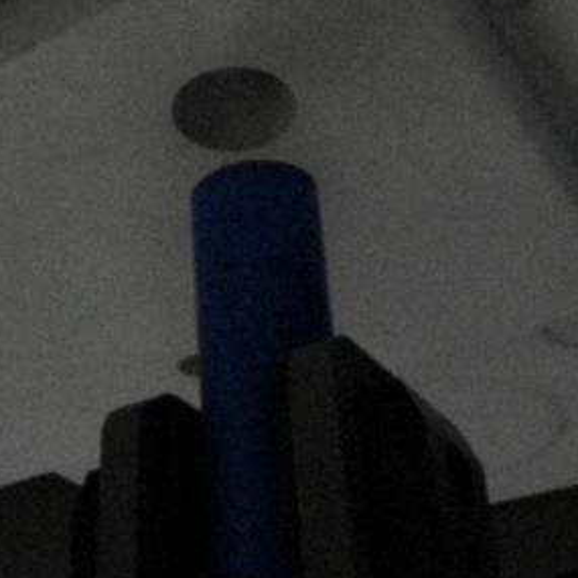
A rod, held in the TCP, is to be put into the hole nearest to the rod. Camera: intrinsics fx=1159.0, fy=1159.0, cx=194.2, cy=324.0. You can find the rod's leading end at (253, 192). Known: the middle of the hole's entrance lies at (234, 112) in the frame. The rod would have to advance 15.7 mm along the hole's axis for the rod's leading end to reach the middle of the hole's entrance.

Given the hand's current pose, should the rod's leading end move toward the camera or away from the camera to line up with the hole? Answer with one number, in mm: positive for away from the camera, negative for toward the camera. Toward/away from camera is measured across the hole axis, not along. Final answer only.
3
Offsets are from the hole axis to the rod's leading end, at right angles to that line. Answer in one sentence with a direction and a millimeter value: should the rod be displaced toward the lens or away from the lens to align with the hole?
It should be displaced 3 mm away from the lens.
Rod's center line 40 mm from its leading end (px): (277, 489)
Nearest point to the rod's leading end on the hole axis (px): (237, 206)
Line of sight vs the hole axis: 50°
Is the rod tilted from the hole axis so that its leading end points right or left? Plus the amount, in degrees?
Left, 2°
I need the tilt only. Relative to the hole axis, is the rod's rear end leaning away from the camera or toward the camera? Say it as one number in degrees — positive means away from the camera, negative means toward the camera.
1
